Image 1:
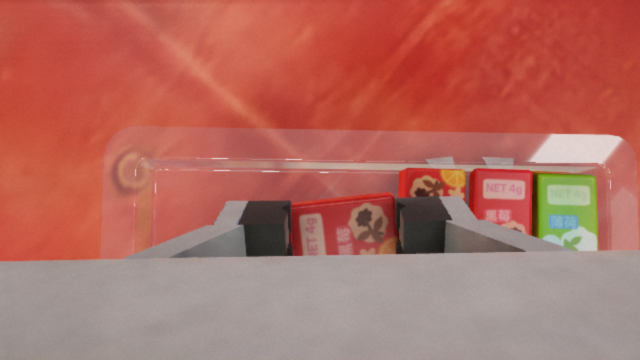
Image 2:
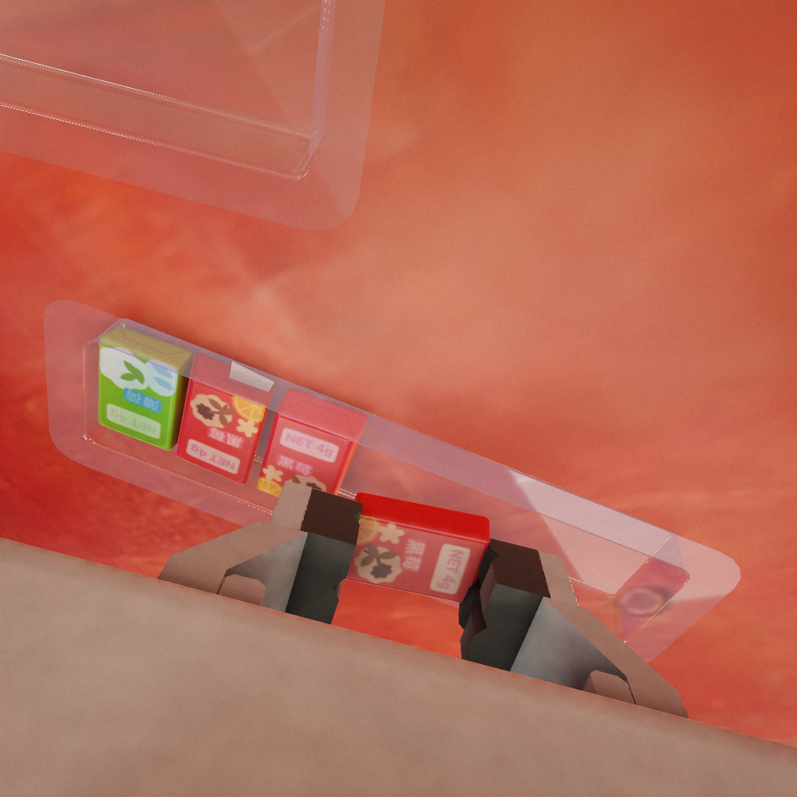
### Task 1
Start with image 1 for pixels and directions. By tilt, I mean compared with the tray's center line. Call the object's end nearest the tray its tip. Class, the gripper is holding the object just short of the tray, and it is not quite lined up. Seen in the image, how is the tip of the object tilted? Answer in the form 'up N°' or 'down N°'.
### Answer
up 11°
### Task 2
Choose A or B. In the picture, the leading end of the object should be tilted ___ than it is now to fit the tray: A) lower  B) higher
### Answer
A
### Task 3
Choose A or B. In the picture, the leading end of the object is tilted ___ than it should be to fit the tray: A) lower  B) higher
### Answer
B
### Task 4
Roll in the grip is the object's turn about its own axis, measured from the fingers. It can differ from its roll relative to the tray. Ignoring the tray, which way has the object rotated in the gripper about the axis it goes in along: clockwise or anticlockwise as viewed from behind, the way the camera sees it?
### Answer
anticlockwise
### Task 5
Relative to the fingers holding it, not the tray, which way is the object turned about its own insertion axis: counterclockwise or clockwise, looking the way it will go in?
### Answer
Counterclockwise
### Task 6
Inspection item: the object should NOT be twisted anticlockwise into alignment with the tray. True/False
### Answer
True
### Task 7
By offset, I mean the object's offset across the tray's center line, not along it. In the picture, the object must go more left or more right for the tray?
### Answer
More right
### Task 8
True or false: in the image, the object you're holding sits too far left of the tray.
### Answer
True
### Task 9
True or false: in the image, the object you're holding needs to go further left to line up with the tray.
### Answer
False
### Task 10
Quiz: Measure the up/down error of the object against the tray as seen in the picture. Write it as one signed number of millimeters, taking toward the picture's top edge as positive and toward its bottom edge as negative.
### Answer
-2.7 mm
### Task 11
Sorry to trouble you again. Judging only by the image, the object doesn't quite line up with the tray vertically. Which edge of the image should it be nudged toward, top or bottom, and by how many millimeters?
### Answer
Top, 2.7 mm
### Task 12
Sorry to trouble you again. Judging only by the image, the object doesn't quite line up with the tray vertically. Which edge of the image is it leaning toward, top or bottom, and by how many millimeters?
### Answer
Bottom, 2.7 mm
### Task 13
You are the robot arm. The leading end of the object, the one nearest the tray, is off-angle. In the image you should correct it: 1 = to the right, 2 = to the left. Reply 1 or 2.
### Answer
2
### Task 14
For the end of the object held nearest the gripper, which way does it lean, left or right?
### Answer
left
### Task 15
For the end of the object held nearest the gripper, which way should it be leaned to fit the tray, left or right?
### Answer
right
